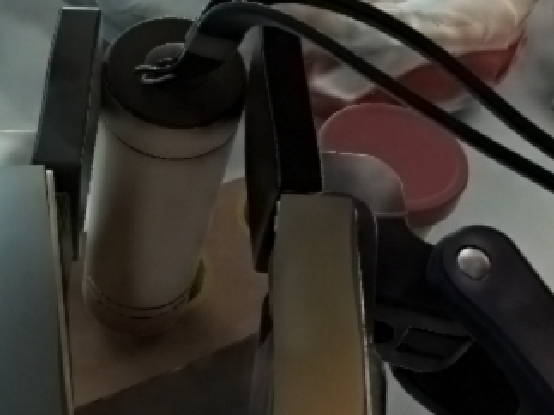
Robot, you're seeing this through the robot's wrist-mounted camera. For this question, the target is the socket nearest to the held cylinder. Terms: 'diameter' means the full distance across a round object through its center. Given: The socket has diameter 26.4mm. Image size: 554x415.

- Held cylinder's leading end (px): [135, 290]
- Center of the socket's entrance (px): [154, 269]
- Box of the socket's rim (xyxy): [103, 231, 205, 309]
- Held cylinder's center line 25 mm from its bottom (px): [144, 243]
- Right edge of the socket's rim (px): [205, 278]
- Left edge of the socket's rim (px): [104, 259]
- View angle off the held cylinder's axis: 26°
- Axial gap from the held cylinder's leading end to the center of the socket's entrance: 5.4 mm
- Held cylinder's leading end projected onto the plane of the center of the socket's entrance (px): [132, 303]
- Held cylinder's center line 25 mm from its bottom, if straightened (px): [148, 224]
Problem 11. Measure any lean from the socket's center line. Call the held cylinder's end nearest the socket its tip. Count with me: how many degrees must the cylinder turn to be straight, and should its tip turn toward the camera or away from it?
12 degrees, toward the camera.
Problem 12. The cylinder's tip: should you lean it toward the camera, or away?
toward
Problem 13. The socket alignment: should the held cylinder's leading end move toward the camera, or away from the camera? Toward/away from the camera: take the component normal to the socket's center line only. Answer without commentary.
Away
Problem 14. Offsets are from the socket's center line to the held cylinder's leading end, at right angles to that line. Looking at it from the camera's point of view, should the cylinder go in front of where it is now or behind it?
behind
